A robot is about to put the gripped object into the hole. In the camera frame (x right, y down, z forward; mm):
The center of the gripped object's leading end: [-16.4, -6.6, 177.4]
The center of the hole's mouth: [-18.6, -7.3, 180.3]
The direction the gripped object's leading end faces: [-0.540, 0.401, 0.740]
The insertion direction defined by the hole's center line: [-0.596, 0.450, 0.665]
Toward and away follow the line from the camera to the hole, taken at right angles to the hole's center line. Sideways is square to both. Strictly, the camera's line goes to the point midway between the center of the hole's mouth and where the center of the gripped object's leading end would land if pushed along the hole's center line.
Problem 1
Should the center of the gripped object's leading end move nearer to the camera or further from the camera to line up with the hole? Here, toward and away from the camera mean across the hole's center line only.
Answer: Further

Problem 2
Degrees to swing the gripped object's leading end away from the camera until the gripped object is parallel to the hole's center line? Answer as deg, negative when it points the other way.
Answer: -6

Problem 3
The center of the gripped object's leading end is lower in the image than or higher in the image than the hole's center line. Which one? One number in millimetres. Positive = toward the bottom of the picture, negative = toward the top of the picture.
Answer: 1.8
